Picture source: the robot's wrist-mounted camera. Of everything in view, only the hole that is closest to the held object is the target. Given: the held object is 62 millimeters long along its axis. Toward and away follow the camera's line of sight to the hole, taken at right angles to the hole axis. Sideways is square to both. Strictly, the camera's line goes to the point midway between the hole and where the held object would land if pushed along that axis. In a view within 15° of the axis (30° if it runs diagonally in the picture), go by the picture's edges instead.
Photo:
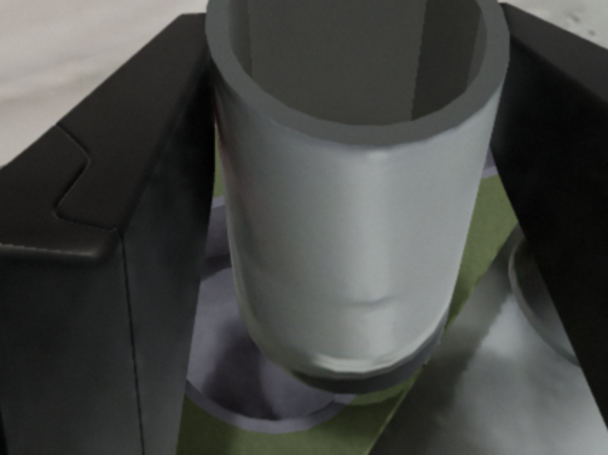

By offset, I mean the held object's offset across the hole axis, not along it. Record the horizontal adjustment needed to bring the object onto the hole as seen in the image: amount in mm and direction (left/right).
9.8 mm left
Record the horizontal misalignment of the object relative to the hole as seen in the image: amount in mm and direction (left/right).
9.8 mm right
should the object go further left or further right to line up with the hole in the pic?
further left
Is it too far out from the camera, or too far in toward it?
Too far out from the camera, 5.4 mm.
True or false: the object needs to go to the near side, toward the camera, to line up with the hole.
True
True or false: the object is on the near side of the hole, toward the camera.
False
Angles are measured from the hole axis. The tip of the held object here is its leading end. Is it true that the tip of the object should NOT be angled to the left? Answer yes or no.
no
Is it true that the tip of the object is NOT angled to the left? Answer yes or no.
yes
